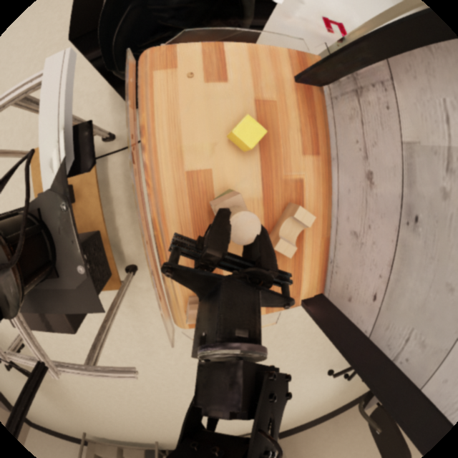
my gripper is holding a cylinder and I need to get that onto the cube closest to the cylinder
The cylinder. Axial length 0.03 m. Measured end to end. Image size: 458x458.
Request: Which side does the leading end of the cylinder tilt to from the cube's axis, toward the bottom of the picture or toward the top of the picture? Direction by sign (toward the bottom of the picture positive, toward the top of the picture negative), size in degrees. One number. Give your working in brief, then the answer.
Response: Leading end at (235, 220)
20 mm back along its center line: (241, 225)
If it were straight, that would be at (241, 225)
The difference has a component of 0.1 px toward the top of the picture
At about 1.17 px/mm, that's 0.1 / 1.17 = 0.1 mm
Its rear end leans asin(0.1 / 20) = 0° that way
=> 0
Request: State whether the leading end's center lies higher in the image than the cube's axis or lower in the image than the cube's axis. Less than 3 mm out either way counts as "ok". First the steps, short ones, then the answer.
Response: Leading end at (235, 220), cube at (233, 214)
Gap along the axis ≈ 1.2 mm
Pushed straight on, it lands at (235, 220)
Its miss has a component of 5.9 px toward the bottom of the picture
Scale that way ≈ 1.06 px/mm
Offset = 5.9 / 1.06 = 5.6 mm
=> Lower
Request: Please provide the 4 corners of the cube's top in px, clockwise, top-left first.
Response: (212, 206), (241, 192), (252, 221), (225, 234)
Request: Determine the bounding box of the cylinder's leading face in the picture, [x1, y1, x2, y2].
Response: [220, 205, 250, 234]
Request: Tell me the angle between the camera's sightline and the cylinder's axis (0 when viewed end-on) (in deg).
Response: 18
